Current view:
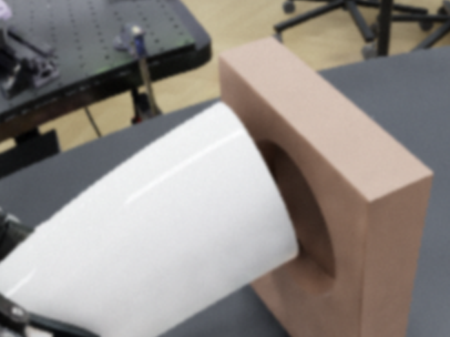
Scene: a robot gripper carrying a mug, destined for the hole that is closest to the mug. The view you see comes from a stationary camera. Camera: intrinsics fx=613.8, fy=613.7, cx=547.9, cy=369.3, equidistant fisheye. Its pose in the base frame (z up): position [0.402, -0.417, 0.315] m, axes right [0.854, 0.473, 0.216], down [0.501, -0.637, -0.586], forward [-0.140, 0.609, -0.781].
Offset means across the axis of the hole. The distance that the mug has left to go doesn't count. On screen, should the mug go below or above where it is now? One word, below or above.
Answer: below
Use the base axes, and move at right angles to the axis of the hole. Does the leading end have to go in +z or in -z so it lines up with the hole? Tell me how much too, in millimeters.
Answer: -z, 21.0 mm
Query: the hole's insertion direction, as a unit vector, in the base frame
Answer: [0.23, 0.97, 0.00]
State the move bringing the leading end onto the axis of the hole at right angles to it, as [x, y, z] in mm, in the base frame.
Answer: [13.4, -3.1, -21.0]
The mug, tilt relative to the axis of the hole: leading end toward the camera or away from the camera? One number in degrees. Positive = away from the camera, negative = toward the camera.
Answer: -10
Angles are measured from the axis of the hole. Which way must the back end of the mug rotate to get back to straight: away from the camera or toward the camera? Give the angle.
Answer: Toward the camera, 10°
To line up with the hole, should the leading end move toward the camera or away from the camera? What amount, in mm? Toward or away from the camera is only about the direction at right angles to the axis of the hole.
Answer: Hard to tell from this view: somewhere between 5.0 mm toward and 6.0 mm away. I'd look again from closer, or from another side.
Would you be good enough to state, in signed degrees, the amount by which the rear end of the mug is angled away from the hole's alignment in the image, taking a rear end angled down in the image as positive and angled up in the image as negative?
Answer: +5°
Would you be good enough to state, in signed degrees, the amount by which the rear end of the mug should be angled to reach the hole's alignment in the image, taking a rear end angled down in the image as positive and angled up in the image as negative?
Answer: -5°
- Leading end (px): [256, 180]
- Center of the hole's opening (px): [288, 220]
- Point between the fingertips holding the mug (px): [85, 308]
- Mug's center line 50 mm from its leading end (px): [167, 234]
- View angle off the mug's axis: 81°
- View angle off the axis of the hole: 70°
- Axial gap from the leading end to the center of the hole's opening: 8.4 mm
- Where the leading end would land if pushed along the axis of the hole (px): [271, 173]
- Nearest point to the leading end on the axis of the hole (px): [273, 227]
